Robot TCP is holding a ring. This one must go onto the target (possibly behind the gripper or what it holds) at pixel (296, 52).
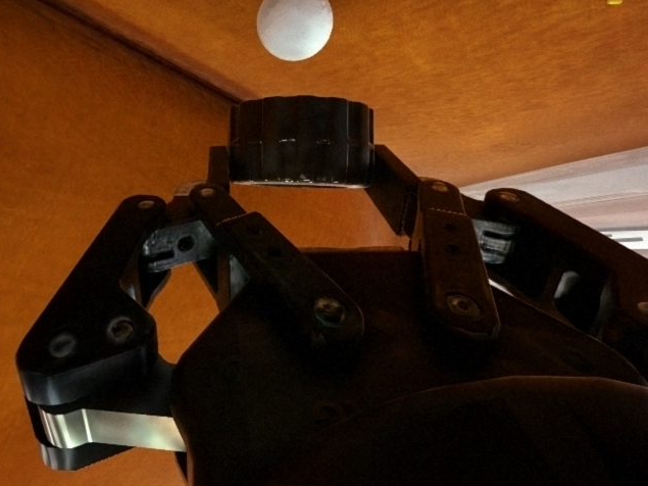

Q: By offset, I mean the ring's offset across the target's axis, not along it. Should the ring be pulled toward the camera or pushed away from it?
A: pushed
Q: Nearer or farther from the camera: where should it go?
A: farther
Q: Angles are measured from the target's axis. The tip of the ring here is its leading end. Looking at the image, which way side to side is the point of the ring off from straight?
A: Right
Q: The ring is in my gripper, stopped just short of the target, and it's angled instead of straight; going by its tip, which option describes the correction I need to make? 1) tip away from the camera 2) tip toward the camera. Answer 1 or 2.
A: 1
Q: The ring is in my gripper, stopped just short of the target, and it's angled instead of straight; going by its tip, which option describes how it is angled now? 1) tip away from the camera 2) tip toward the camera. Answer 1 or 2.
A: 2
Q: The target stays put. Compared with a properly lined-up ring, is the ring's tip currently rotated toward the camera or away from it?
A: The tip is rotated 15° toward the camera.
